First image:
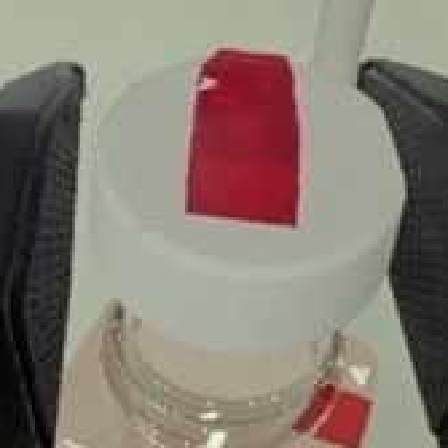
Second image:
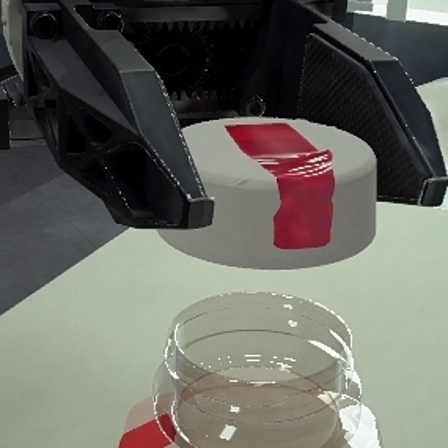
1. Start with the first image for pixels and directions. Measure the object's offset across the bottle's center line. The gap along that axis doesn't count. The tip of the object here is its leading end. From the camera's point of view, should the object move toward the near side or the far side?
Toward the far side.

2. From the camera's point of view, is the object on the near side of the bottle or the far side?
The near side.

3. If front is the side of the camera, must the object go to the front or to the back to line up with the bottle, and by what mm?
To the back, 2 mm.
